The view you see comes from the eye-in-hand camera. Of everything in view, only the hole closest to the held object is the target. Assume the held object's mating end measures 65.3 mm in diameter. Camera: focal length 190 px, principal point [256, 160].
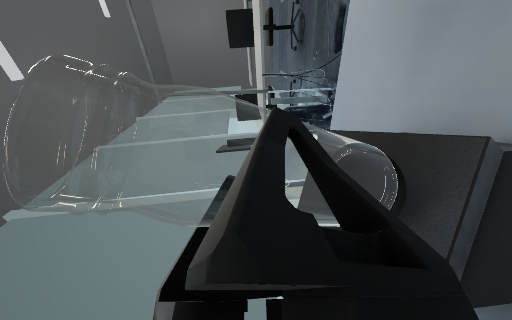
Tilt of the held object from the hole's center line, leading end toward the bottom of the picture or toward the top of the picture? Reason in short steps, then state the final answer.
Leading end at [354, 183]
50 mm back along its center line: [307, 175]
If it were straight, that would be at [310, 172]
The difference has a component of 3.6 px toward the bottom of the picture
At about 1.46 px/mm, that's 3.6 / 1.46 = 2.5 mm
Its tail end leans asin(2.5 / 50) = 3° that way, so its leading end points toward the top of the picture
Answer: up
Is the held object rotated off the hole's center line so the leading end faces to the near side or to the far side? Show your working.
If it were straight, the held object would be seen about 33° from end-on
It's seen about 35° from end-on
Its tail end leans 35 - 33 = 2° to the far side, so its leading end points to the near side
Answer: near side
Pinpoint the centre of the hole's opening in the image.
[358, 188]
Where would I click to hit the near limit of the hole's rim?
[405, 200]
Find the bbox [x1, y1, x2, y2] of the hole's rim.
[325, 149, 406, 231]
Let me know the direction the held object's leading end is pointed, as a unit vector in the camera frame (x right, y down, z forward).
[0.87, 0.17, 0.46]
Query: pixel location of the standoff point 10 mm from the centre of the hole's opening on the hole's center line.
[351, 186]
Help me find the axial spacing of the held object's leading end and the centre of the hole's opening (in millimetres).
8.6
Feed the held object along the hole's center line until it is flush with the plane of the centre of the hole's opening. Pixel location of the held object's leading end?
[360, 185]
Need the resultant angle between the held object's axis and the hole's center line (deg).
4
